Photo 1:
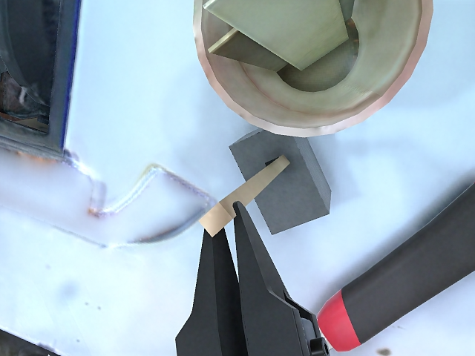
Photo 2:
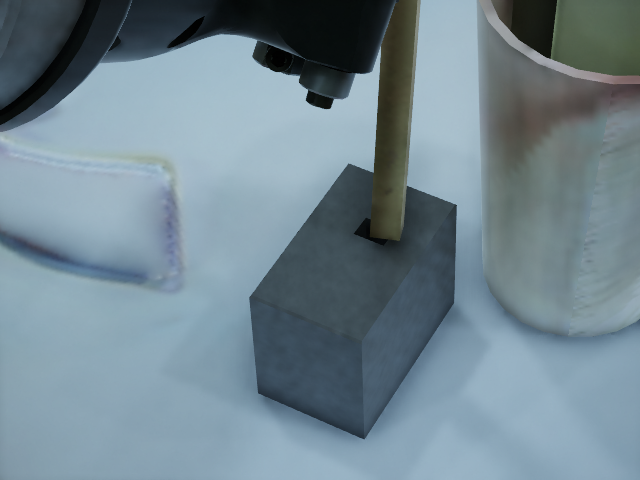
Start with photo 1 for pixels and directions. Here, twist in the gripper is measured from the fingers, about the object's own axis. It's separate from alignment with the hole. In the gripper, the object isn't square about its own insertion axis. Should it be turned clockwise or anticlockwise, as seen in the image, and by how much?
clockwise, 21.1°

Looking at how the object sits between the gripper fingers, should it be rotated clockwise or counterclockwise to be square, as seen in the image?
Clockwise

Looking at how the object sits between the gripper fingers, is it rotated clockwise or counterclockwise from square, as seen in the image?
Counterclockwise

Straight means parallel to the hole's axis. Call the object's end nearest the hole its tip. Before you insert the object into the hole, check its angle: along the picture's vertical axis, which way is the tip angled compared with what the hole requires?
Down

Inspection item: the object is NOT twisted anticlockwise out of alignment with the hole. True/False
False

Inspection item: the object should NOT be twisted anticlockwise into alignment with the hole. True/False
True

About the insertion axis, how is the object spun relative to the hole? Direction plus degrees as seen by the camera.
CCW 18.5°

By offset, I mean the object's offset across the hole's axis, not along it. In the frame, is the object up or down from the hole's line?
It's up from the line in the frame.

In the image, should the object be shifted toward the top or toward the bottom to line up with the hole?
Toward the bottom

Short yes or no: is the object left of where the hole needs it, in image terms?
No
